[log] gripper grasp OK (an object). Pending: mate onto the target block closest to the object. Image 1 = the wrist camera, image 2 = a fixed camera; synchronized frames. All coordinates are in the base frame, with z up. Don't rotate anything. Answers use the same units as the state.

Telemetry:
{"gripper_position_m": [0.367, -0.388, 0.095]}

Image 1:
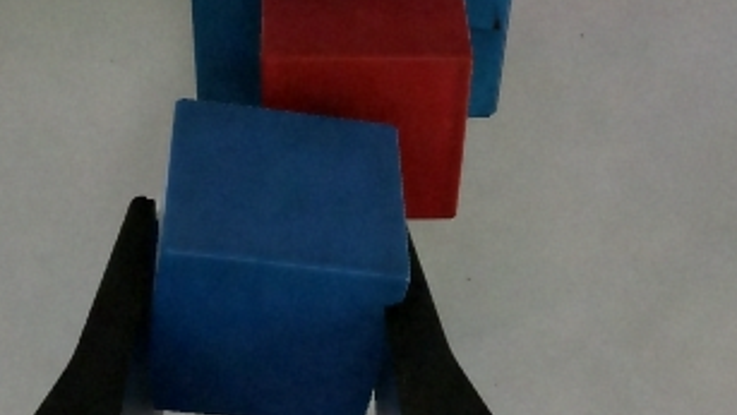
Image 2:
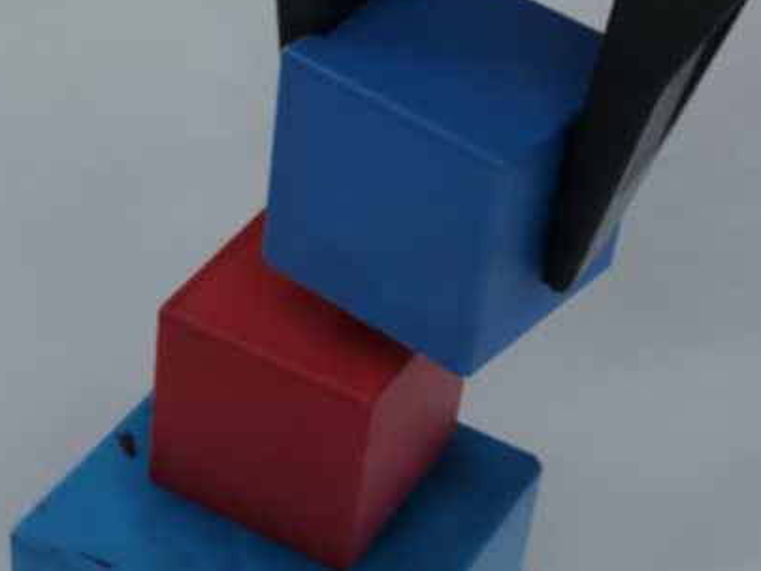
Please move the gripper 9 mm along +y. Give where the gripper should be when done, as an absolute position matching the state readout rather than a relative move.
[0.367, -0.379, 0.095]
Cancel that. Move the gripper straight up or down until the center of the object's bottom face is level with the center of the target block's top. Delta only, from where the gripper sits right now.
[0.000, 0.000, -0.008]
